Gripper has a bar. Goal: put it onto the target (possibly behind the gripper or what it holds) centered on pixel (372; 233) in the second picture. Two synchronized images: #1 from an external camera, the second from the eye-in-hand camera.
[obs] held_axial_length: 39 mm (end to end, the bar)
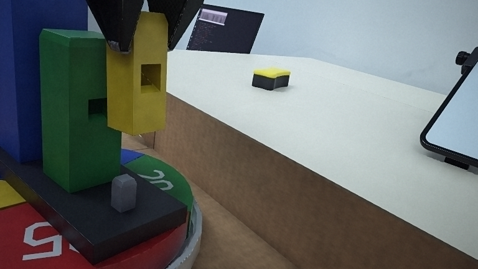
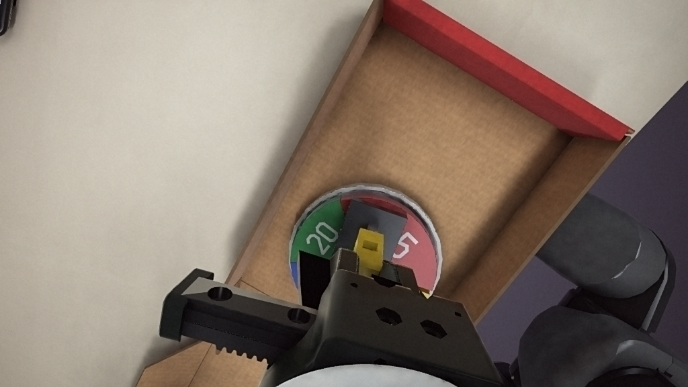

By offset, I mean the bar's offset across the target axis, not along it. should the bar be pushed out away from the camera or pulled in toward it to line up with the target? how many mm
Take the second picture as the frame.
pushed out away from the camera, 3 mm
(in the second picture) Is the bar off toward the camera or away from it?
toward
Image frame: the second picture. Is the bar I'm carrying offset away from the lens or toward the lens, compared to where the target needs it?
It's offset toward the lens.
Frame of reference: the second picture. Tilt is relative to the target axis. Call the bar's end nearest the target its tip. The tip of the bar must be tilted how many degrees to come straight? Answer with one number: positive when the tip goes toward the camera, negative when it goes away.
-4°
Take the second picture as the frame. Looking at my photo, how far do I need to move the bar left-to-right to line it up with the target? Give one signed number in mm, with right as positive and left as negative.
+2 mm
